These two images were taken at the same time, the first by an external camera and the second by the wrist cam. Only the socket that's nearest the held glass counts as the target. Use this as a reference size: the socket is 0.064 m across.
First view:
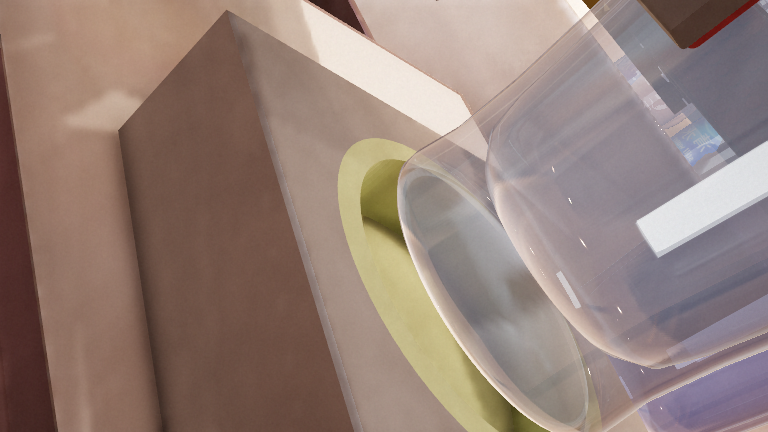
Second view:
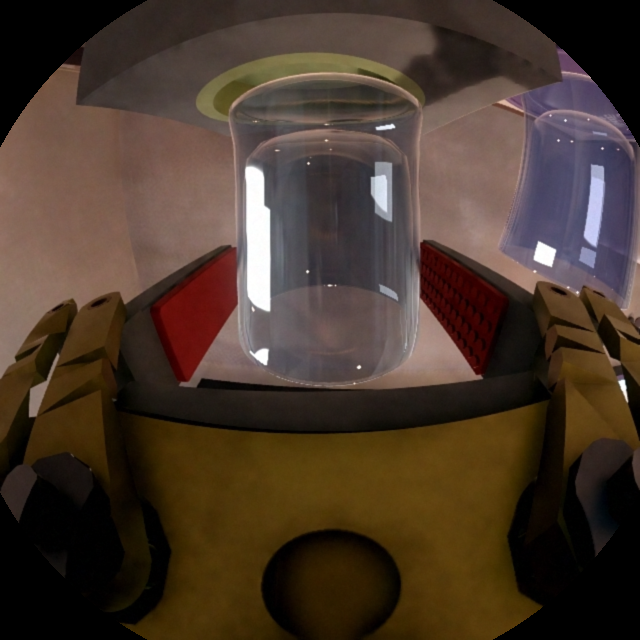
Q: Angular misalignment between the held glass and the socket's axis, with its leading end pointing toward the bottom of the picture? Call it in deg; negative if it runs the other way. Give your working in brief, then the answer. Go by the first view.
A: Leading end at (499, 291)
50 mm back along its center line: (736, 138)
If it were straight, that would be at (734, 134)
The difference has a component of 4.6 px toward the bottom of the picture
At about 6.13 px/mm, that's 4.6 / 6.13 = 0.8 mm
Its back end leans asin(0.8 / 50) = 1° that way, so its leading end points toward the top of the picture
So: -1
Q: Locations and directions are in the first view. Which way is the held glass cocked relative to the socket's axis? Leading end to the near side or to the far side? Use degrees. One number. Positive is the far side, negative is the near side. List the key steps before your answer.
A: If it were straight, the held glass would be seen about 69° from end-on
It's seen about 70° from end-on
Its back end leans 70 - 69 = 1° to the far side, so its leading end points to the near side
So: -1
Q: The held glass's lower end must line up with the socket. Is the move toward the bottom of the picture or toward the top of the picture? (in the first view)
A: up
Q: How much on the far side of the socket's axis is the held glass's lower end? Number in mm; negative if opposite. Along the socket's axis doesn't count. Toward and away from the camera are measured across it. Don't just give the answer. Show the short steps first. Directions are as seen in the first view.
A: The first view: leading end at (499, 291), socket at (480, 293)
The second view: leading end at (325, 105), socket at (310, 102)
Let g be the gap along the axis, d the offset away from the first view's camera, and s the offset downward in the first view
s ≈ 1.7 mm
In the first view it looks 3.3 mm out along the axis: 0.93 g + 0.38 d = 3.3
In the second view it looks 5.0 mm across the axis (right is positive): 0.85 d + 0.52 s = 5.0
Solving: g = 1.6 mm, d = 4.8 mm
So: +4.8
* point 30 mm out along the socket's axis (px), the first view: (613, 203)
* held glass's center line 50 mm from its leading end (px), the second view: (328, 241)
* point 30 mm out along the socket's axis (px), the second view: (311, 182)
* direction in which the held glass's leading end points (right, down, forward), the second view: [-0.02, -0.85, -0.52]
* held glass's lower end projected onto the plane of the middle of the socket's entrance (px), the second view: (325, 101)
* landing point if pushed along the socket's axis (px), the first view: (493, 296)
